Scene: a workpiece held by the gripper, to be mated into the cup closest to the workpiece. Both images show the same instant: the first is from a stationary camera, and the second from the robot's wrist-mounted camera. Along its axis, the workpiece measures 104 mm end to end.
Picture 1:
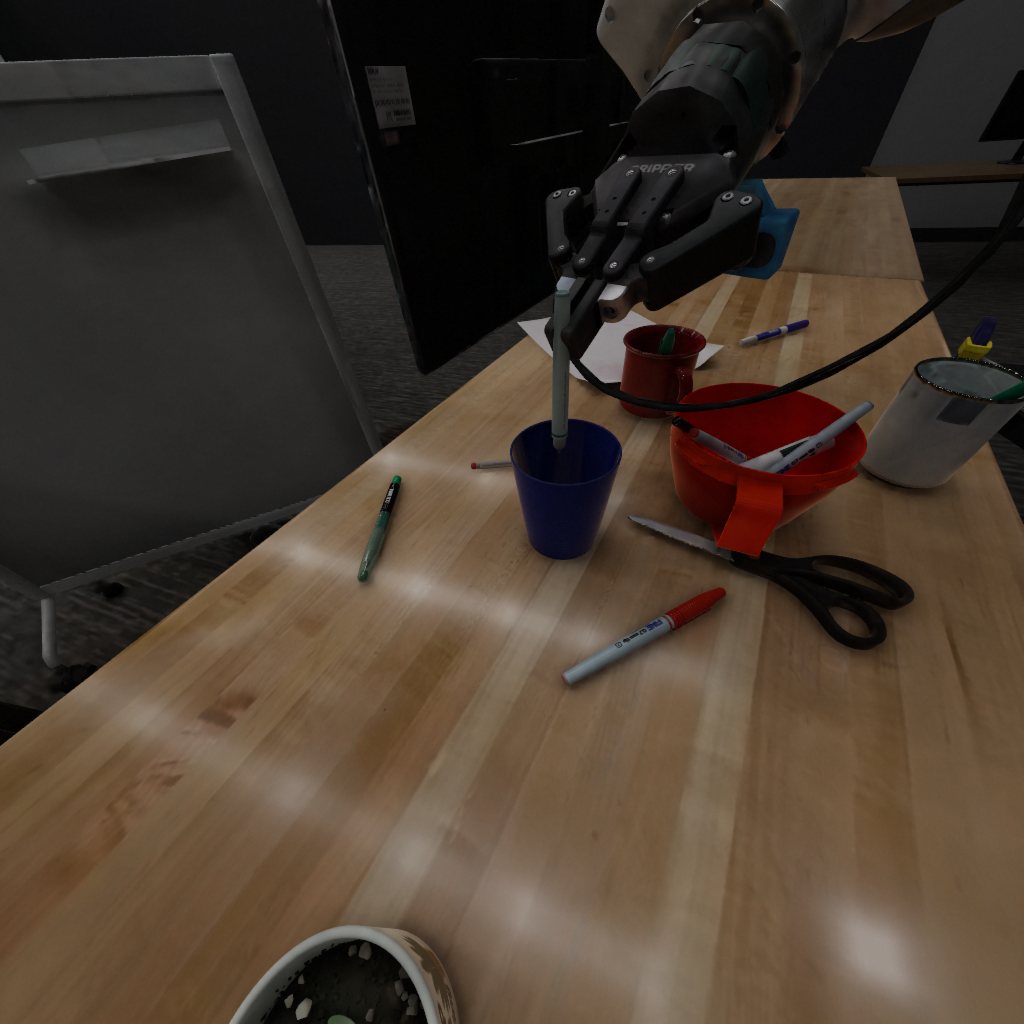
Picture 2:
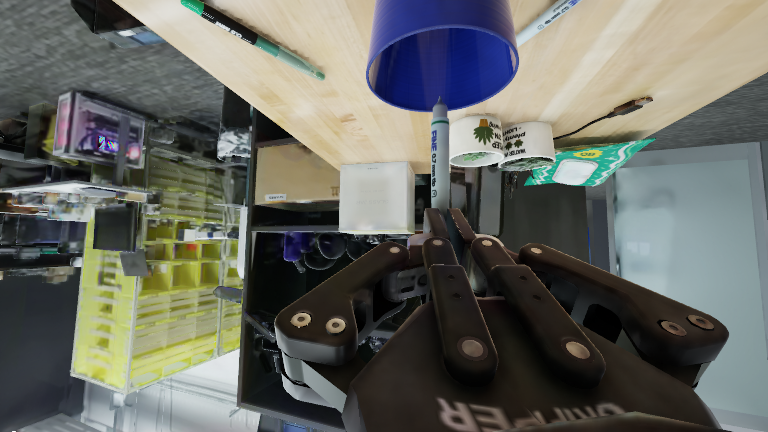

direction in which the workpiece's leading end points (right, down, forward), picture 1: [0.07, 0.70, 0.71]
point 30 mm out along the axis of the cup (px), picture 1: (566, 412)
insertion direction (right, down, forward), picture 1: [0.07, 0.70, 0.71]
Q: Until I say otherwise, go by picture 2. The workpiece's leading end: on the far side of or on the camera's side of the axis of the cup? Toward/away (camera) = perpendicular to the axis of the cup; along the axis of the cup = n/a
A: far side
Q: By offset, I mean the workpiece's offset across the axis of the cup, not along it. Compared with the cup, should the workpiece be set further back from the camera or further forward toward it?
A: Further forward
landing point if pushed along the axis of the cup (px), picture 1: (559, 457)
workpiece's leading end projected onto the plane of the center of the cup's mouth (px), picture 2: (440, 90)
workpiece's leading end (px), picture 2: (440, 96)
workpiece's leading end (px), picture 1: (559, 453)
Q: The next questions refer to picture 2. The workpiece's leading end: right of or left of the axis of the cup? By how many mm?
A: 1 mm right
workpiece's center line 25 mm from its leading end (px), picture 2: (440, 137)
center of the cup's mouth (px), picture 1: (565, 448)
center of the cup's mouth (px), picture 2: (438, 79)
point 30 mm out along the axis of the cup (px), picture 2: (439, 131)
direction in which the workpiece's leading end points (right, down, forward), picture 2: [0.02, -0.99, 0.10]
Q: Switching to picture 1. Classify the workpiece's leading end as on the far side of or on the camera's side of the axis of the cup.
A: camera's side
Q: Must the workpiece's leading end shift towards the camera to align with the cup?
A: no
